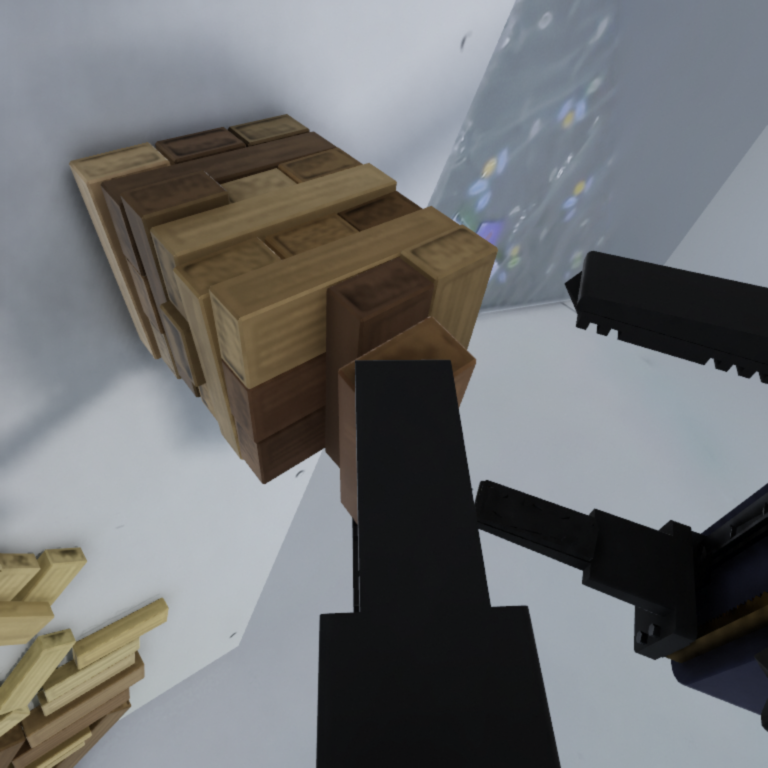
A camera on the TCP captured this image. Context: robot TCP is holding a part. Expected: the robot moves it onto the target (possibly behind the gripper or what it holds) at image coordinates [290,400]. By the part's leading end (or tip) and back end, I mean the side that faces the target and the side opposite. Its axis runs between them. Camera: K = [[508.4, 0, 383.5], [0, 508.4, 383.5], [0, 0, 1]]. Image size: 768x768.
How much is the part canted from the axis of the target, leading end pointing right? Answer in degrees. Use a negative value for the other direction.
4
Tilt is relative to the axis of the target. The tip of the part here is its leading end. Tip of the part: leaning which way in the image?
Right
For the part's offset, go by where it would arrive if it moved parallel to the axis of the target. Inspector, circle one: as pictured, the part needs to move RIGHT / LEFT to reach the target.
Left
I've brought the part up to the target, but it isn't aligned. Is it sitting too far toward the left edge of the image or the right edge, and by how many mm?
The right edge, 11 mm
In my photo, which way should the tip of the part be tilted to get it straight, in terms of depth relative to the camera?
Away from the camera
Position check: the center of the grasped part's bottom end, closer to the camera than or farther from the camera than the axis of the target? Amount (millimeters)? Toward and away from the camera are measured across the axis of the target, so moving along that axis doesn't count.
closer, 3 mm
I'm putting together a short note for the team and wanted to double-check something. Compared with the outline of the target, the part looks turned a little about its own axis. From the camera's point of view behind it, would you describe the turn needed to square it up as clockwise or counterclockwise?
Clockwise
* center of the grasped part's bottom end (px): (376, 425)
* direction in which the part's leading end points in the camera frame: [-0.61, -0.69, 0.39]
